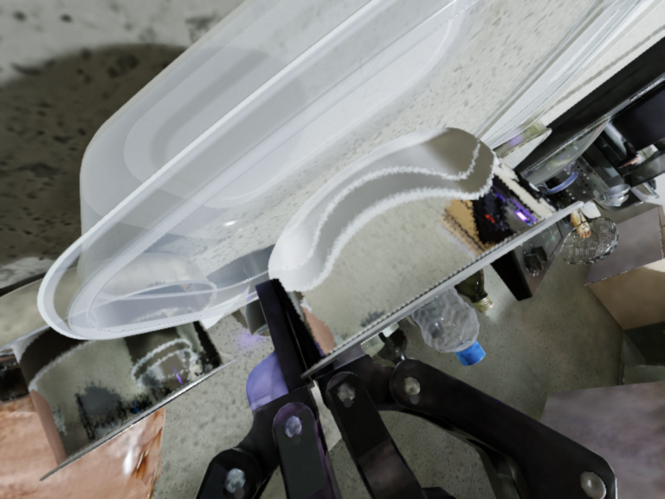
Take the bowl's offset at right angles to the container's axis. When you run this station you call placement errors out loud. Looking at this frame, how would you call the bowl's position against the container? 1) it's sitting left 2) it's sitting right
1

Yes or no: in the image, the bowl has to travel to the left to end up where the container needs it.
No

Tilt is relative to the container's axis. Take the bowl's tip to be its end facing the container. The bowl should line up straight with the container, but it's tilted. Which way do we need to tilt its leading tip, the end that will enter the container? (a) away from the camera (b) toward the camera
b

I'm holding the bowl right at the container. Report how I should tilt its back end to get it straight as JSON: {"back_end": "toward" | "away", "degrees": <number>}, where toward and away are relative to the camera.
{"back_end": "away", "degrees": 9}

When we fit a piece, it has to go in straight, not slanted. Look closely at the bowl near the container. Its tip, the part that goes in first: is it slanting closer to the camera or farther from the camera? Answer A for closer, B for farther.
B

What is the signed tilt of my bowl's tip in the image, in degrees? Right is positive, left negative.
-2°

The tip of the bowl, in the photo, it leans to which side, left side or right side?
left

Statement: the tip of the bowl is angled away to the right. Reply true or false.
false
